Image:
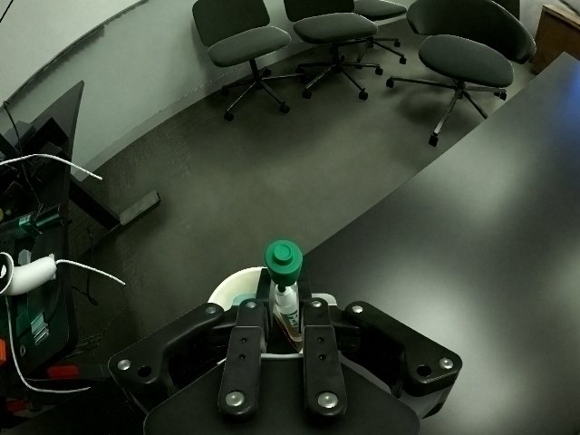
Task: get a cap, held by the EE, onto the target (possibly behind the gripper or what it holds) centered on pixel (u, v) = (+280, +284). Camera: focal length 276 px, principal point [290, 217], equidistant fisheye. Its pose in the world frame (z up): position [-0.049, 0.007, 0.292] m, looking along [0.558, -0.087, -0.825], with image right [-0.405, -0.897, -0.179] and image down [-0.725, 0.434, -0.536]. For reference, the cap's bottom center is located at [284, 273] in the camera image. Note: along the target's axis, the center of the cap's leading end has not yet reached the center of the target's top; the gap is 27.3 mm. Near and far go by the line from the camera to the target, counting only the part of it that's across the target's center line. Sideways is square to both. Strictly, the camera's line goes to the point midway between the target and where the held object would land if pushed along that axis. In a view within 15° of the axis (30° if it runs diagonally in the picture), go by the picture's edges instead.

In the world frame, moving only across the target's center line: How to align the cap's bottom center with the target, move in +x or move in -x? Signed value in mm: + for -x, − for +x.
-6.0
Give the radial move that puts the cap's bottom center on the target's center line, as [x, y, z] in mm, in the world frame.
[6.0, 6.2, 0.0]
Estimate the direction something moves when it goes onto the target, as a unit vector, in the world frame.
[0.00, 0.00, -1.00]
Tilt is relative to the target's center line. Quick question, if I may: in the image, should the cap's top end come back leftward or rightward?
It should come back 9.0° leftward.
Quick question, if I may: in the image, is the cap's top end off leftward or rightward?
It is off 9.0° rightward.
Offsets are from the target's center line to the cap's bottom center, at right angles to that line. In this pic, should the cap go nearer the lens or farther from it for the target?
Farther
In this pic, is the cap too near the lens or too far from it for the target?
Too near
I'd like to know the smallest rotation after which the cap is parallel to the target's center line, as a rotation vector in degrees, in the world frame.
[-9, 3, 0]
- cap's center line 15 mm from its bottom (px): [283, 262]
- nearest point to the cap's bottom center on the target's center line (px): [270, 269]
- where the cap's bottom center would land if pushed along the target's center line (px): [292, 288]
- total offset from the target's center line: 8.6 mm
